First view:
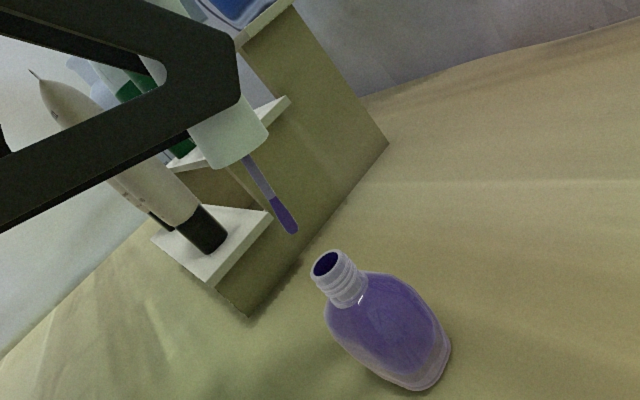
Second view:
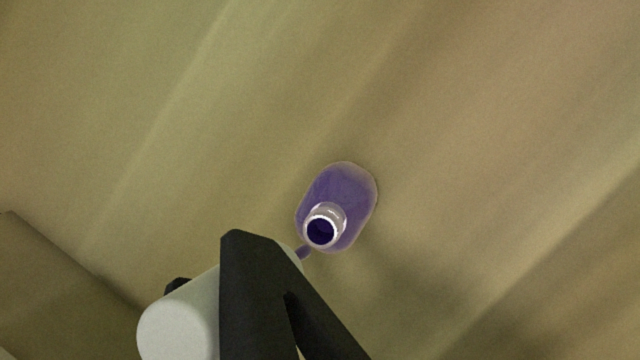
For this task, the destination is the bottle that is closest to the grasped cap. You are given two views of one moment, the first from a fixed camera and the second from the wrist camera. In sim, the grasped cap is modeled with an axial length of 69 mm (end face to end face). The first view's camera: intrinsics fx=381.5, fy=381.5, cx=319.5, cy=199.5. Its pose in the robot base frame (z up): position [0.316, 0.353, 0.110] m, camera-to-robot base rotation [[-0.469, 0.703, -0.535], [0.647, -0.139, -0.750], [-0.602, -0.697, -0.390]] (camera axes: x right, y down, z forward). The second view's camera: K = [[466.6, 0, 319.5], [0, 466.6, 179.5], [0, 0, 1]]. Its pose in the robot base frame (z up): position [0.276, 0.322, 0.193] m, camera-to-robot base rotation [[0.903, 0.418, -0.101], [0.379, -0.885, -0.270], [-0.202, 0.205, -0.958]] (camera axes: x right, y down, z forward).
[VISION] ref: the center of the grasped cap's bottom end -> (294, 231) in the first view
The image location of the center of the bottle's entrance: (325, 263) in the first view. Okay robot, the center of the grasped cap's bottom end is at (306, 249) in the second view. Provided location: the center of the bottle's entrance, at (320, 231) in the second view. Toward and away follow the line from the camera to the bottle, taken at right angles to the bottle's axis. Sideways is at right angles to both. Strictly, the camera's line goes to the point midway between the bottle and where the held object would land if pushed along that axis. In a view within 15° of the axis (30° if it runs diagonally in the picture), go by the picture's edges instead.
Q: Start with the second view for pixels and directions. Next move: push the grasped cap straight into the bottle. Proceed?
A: No. Swing the grasped cap's back end 5.0° to the right and 7.3° toward the bottom of the picture, pivoting on its leading end. Then guide it straight in.
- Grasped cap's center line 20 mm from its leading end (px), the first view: (256, 175)
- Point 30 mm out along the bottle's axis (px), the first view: (258, 192)
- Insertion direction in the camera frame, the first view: [0.60, 0.70, 0.39]
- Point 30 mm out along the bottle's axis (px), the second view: (297, 266)
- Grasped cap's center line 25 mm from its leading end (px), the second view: (275, 271)
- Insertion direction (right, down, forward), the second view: [0.20, -0.21, 0.96]
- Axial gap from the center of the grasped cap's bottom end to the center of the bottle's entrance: 14 mm
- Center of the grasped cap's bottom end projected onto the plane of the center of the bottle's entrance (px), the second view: (316, 234)
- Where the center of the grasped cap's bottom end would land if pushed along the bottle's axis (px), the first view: (322, 261)
